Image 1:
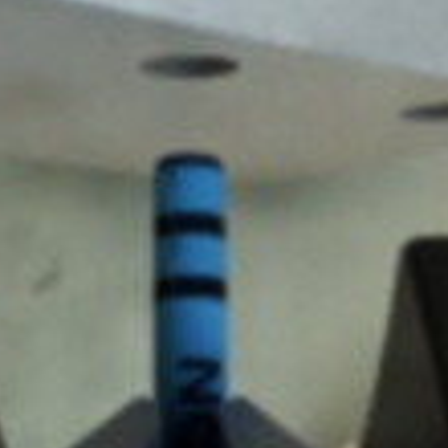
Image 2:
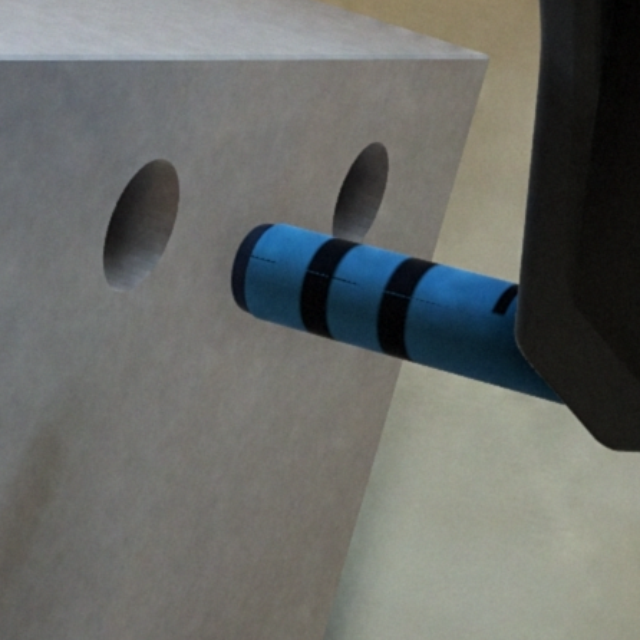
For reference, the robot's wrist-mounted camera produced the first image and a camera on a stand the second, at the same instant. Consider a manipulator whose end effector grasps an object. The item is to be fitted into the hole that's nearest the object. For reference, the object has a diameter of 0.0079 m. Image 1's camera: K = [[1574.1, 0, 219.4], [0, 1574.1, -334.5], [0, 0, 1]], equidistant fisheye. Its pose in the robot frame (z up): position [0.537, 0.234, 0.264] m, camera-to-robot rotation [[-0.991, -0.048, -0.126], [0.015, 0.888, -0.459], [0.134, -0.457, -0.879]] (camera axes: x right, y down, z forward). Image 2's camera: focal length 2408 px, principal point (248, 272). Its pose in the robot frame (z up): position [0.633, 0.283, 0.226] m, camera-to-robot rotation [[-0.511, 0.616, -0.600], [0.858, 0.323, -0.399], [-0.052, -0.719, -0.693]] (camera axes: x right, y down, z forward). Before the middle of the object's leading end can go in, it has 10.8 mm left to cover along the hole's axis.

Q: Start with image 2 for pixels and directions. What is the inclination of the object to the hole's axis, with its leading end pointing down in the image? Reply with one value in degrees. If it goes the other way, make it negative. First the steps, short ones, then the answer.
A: Leading end at (253, 266)
20 mm back along its center line: (471, 325)
If it were straight, that would be at (475, 350)
The difference has a component of 21.5 px up in the image
At about 13.02 px/mm, that's 21.5 / 13.02 = 1.7 mm
Its tail end leans asin(1.7 / 20) = 5° that way, so its leading end points down in the image
Final answer: +5
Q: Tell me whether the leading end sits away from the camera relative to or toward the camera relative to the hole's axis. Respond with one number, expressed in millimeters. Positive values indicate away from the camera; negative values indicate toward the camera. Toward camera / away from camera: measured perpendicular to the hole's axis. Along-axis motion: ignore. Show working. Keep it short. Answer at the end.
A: Image 2: leading end at (253, 266), hole at (141, 225)
Image 1: leading end at (188, 161), hole at (188, 67)
Let g be the gap along the axis, d the offset away from image 2's camera, and s the offset downward in image 2
s ≈ -0.1 mm
In image 2 it looks 9.6 mm out along the axis: 0.9 g + 0.44 d = 9.6
In image 1 it looks -0.1 mm across the axis (right is positive): 0.56 d - 0.83 s = -0.1
Solving: g = 10.8 mm, d = -0.3 mm
Final answer: -0.3
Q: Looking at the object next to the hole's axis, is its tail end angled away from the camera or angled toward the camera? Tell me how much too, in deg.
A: Toward, 7°
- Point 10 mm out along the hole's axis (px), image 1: (189, 154)
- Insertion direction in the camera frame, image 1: [-0.01, -0.89, 0.46]
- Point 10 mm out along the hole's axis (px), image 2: (245, 264)
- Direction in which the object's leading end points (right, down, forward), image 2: [-0.83, -0.22, 0.51]
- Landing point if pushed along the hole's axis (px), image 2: (140, 224)
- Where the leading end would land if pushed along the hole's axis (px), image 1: (188, 66)
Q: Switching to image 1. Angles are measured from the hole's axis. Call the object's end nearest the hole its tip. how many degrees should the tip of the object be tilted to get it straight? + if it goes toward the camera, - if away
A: +9°
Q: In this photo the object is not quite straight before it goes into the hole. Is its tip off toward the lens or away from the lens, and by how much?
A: Away from the lens, 9°
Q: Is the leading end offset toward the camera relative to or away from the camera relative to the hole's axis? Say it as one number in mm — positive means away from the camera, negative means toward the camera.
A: -0.3
